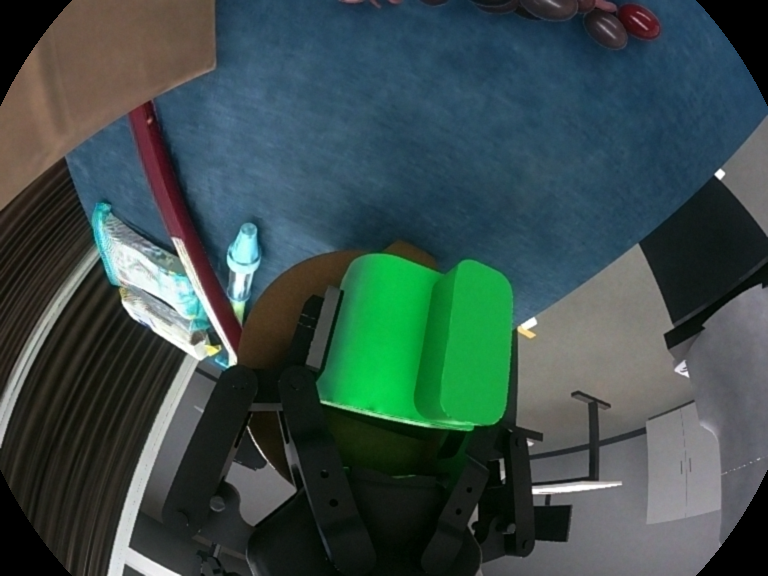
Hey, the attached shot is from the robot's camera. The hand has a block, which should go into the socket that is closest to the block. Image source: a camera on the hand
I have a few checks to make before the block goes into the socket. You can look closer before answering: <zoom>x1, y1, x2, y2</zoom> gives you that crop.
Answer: <zoom>220, 200, 510, 490</zoom>
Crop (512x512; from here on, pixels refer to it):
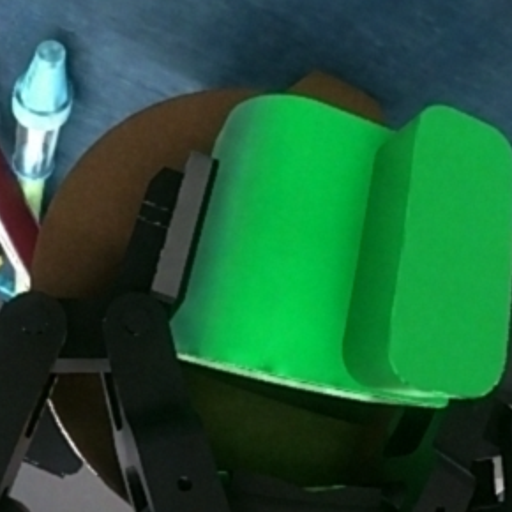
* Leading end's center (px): (292, 272)
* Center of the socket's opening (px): (298, 297)
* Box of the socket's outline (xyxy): [161, 169, 399, 428]
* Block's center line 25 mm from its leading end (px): (327, 254)
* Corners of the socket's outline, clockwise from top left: (231, 169), (399, 246), (369, 428), (161, 359)
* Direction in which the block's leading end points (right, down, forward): [-0.33, 0.37, 0.87]
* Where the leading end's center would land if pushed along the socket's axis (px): (281, 280)
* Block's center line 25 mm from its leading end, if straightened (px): (335, 239)
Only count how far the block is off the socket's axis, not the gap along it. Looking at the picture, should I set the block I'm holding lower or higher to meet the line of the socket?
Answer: lower
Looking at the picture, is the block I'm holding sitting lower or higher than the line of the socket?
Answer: higher
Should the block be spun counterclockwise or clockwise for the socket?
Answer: Clockwise
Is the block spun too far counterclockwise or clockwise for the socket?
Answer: Counterclockwise
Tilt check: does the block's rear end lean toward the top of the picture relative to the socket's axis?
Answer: No
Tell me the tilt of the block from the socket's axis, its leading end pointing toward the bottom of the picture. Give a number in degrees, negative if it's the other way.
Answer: -10
